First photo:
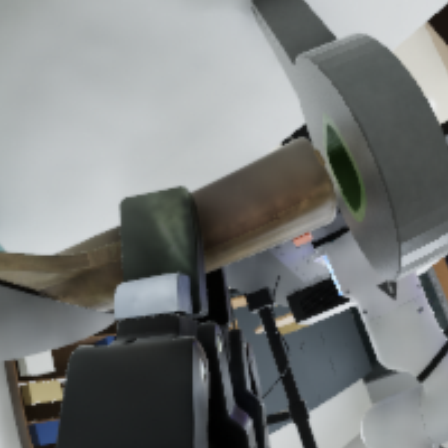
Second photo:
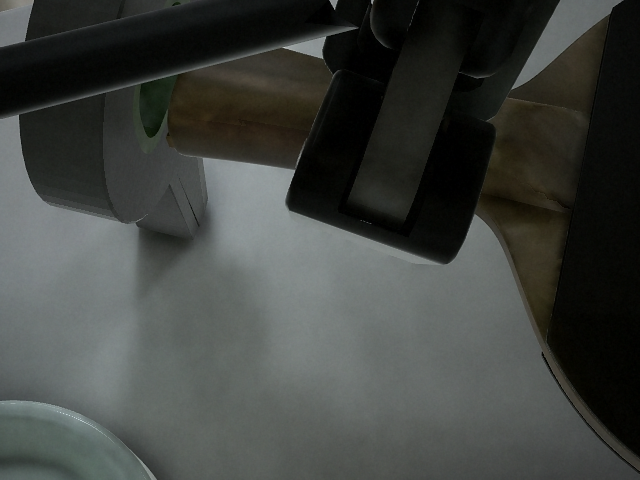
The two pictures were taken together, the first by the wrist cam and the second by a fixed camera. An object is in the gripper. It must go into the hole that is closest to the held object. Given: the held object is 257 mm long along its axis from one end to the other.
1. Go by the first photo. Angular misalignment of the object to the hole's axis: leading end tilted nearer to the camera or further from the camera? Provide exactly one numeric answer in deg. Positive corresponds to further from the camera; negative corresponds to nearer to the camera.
1
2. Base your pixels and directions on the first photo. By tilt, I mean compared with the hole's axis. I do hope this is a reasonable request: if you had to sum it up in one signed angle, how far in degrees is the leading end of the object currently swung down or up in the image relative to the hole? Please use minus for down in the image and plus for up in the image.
+2°
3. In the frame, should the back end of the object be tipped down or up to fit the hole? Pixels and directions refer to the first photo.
up
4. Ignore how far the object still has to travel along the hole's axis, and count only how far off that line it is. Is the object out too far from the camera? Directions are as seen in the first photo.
No
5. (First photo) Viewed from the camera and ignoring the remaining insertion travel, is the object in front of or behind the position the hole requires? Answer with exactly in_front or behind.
in_front
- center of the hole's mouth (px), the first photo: [342, 170]
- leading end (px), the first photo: [322, 178]
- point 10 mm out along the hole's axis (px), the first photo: [316, 181]
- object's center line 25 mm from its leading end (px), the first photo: [253, 210]
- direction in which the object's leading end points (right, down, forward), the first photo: [0.91, -0.41, -0.10]
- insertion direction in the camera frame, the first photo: [0.91, -0.38, -0.13]
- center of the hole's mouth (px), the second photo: [164, 70]
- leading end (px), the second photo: [188, 88]
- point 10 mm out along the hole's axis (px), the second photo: [200, 78]
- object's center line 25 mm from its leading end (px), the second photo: [280, 107]
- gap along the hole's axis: 9 mm
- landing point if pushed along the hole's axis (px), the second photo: [157, 81]
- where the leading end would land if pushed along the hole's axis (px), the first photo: [345, 168]
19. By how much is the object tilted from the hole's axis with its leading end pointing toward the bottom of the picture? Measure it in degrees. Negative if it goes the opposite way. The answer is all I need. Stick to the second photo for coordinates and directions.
1
